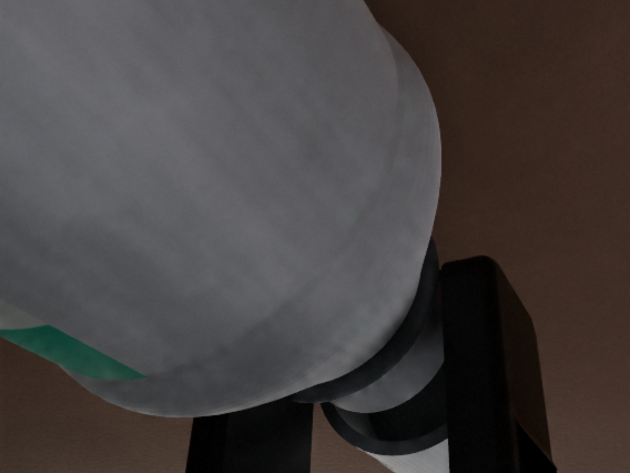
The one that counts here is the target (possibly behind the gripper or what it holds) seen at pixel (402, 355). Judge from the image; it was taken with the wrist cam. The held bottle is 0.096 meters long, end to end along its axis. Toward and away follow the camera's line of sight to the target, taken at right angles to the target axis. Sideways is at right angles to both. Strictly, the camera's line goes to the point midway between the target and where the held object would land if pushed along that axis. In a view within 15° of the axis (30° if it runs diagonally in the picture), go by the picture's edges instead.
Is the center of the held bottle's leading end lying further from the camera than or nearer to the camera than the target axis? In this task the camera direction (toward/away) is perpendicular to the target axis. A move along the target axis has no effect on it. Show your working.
Leading end at [378, 335], target at [402, 355]
Gap along the axis ≈ 5.1 mm
Pushed straight in, it lands at [393, 348]
Its miss has a component of 11.3 px further from the camera
Scale that way ≈ 5.56 px/mm
Offset = 11.3 / 5.56 = 2.0 mm
Answer: further

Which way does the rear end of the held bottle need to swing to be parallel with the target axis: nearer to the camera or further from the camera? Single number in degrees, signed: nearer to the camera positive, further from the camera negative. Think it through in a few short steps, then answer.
Leading end at [378, 335]
50 mm back along its center line: [150, 123]
If it were straight, that would be at [148, 124]
The difference has a component of 0.9 px nearer to the camera
At about 5.45 px/mm, that's 0.9 / 5.45 = 0.2 mm
Its rear end leans asin(0.2 / 50) = 0° that way
Answer: 0

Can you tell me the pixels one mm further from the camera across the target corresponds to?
5.6

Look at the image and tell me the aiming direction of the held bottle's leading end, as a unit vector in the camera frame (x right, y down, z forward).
[0.46, 0.50, 0.73]

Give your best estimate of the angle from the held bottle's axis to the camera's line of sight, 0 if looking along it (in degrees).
36°

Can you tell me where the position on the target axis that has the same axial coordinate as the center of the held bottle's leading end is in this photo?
[387, 342]

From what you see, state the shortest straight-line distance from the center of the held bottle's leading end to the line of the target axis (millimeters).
2.0 mm
